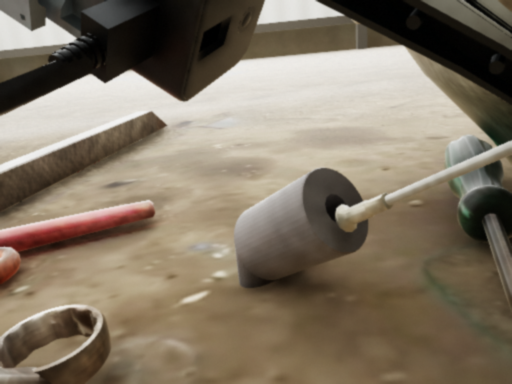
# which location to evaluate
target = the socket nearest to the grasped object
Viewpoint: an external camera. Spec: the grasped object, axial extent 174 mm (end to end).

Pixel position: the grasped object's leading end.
[342, 220]
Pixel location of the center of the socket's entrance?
[337, 208]
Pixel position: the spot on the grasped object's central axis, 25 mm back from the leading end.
[406, 192]
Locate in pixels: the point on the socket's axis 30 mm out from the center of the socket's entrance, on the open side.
[412, 173]
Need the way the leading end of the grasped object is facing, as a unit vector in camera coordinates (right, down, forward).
[-0.58, 0.36, 0.73]
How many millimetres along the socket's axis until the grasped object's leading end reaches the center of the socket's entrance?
1.7 mm
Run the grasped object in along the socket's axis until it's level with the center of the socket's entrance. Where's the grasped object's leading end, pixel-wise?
[338, 221]
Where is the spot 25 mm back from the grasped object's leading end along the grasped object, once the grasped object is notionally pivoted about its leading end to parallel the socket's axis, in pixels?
[405, 192]
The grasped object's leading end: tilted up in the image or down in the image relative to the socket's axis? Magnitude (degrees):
0°
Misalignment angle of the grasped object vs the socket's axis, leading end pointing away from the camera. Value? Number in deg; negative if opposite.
-1
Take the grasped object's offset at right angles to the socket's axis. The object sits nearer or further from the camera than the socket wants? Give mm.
Nearer, 2.3 mm.
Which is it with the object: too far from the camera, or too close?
Too close to the camera, 2.3 mm.
